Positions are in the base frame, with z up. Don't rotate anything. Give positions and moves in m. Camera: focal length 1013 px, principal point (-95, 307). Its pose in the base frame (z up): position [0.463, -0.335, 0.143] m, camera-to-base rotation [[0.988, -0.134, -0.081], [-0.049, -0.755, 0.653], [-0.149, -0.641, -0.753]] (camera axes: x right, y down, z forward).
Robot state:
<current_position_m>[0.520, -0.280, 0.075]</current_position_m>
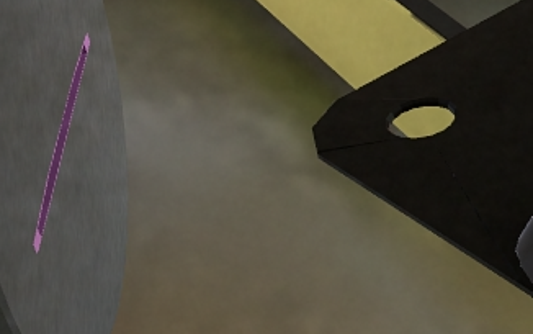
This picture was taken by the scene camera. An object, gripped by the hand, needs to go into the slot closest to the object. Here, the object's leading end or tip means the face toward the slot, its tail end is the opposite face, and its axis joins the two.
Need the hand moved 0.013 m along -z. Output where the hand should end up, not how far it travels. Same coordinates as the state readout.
[0.520, -0.280, 0.062]
